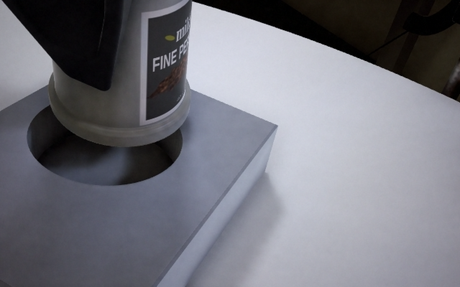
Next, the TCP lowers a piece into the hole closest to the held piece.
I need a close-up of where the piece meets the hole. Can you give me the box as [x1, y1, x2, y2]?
[0, 0, 270, 270]
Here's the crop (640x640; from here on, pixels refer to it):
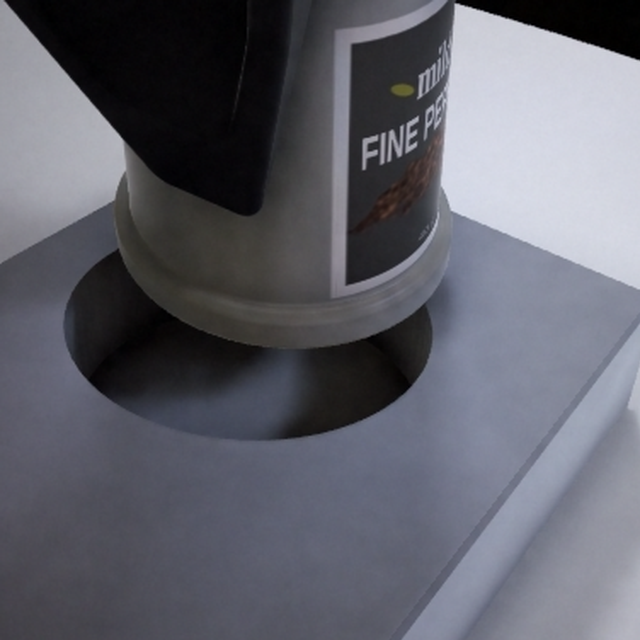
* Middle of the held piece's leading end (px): x=288, y=234
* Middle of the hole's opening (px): x=255, y=317
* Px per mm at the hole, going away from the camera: 4.6
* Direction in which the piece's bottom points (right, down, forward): [-0.17, 0.67, 0.72]
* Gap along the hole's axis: 3.9 mm
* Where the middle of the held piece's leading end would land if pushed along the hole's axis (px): x=287, y=257
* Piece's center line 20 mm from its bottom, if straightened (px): x=291, y=109

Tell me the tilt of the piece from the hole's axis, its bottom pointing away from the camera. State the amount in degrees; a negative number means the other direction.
8

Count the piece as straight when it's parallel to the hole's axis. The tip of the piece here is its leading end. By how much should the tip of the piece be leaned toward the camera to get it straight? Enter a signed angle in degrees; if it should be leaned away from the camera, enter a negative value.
8°

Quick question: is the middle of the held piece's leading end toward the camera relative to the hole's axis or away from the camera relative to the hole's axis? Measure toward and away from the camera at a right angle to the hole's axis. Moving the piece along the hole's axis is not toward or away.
Away

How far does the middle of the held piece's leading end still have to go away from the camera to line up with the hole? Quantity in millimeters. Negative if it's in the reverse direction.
-14.4

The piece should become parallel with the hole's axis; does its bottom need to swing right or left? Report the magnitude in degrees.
Left, 1°
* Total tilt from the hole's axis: 9°
